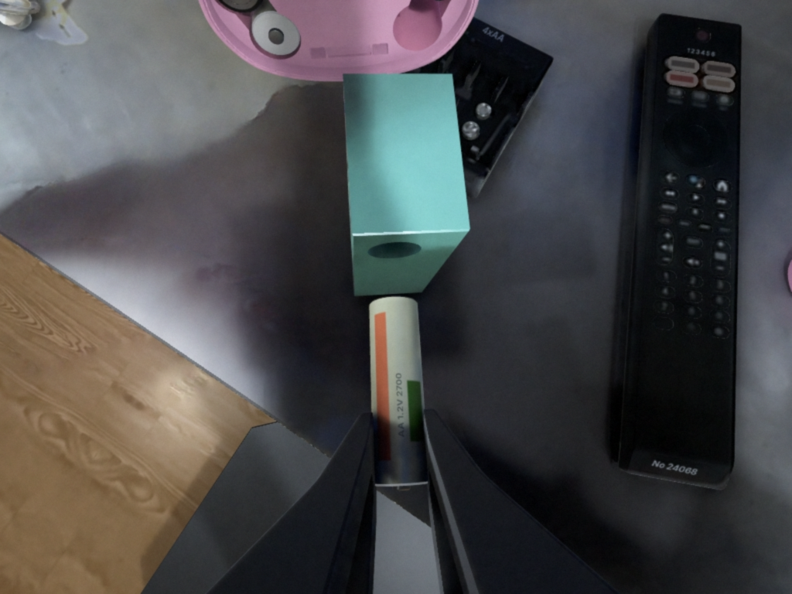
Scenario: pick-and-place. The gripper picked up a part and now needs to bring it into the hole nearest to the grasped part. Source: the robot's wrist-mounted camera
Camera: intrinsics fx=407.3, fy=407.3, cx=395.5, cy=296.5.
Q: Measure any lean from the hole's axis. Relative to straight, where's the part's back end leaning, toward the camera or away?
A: It's leaning toward the camera.
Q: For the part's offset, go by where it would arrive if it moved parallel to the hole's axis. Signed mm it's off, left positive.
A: 1.6 mm
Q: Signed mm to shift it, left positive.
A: -1.6 mm
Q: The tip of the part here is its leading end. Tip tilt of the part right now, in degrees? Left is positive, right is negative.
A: -2°
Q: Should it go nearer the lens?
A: No
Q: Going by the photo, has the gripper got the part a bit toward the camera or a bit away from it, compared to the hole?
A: A bit toward the camera, 9.8 mm.
